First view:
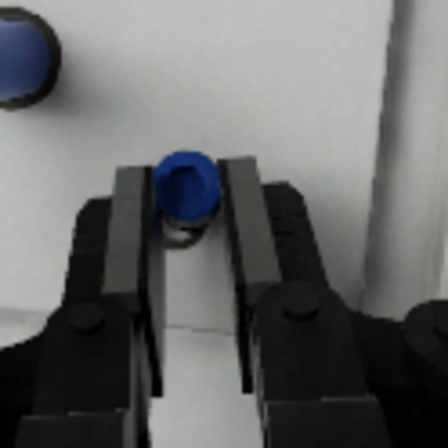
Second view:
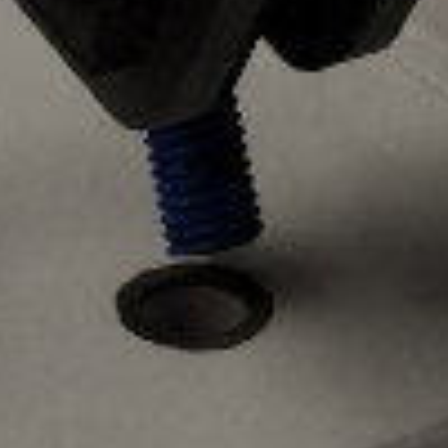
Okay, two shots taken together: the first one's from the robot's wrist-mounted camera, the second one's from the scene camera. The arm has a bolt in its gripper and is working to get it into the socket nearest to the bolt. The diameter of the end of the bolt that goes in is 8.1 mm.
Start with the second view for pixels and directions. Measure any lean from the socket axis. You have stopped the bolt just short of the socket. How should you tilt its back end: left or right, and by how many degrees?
Right, 11.9°

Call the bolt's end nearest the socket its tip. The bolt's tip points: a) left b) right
b

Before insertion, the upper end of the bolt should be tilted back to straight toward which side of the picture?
Right

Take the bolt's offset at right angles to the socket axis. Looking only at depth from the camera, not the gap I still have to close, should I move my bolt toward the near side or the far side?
Toward the near side.

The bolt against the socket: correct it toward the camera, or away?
toward the camera

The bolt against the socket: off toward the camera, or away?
away

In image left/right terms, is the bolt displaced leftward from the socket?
No

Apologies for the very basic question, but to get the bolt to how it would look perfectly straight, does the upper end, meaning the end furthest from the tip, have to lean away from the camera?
No

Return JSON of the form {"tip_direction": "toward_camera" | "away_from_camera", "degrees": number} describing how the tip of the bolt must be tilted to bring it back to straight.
{"tip_direction": "away_from_camera", "degrees": 19.4}
